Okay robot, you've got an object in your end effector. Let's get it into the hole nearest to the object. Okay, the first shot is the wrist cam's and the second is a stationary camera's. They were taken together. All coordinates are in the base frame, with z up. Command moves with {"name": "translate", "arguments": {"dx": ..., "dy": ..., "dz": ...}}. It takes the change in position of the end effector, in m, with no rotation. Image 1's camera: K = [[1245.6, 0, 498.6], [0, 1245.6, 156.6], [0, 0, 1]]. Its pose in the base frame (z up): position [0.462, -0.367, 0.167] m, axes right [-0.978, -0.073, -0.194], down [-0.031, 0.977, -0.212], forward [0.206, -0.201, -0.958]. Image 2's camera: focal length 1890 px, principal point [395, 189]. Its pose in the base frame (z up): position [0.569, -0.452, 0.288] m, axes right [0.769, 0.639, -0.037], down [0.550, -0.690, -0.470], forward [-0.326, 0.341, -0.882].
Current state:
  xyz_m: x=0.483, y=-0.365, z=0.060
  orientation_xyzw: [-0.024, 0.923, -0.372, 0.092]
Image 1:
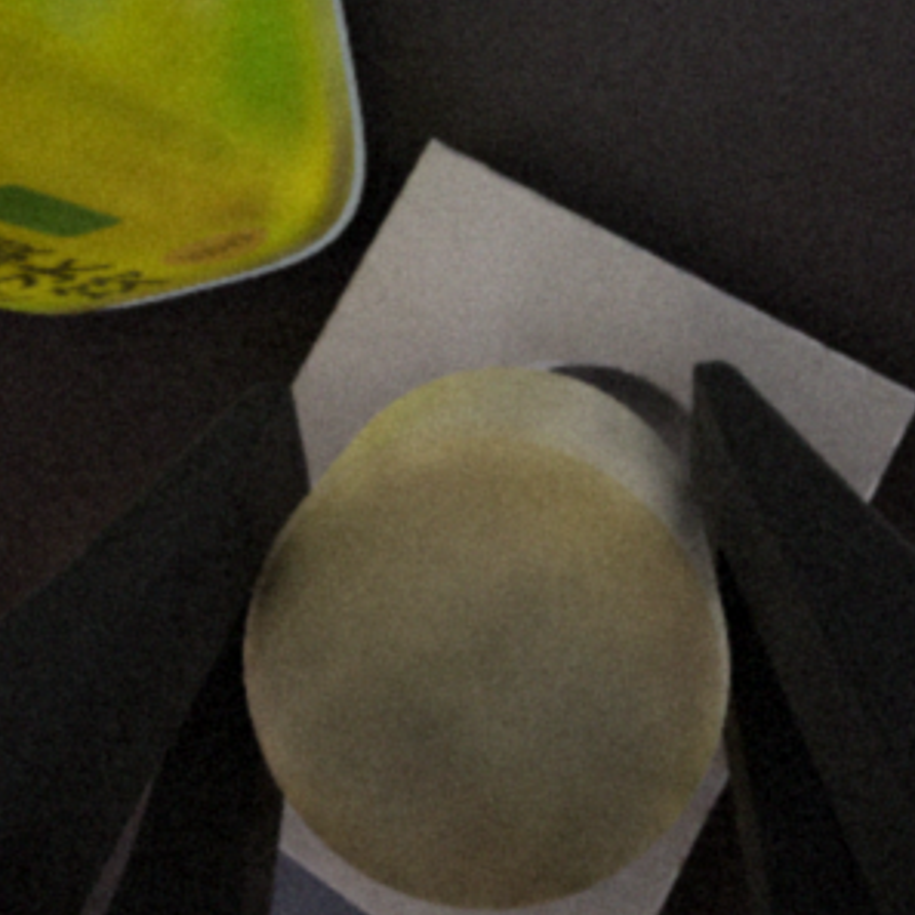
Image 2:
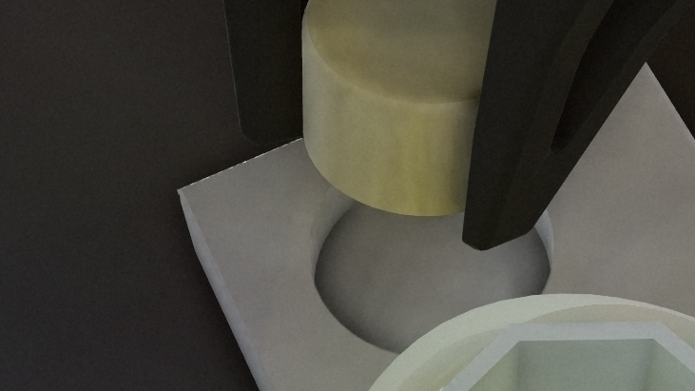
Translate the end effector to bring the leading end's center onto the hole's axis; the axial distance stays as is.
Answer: {"name": "translate", "arguments": {"dx": 0.000, "dy": 0.000, "dz": 0.000}}
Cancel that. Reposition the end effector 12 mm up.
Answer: {"name": "translate", "arguments": {"dx": 0.000, "dy": 0.000, "dz": 0.012}}
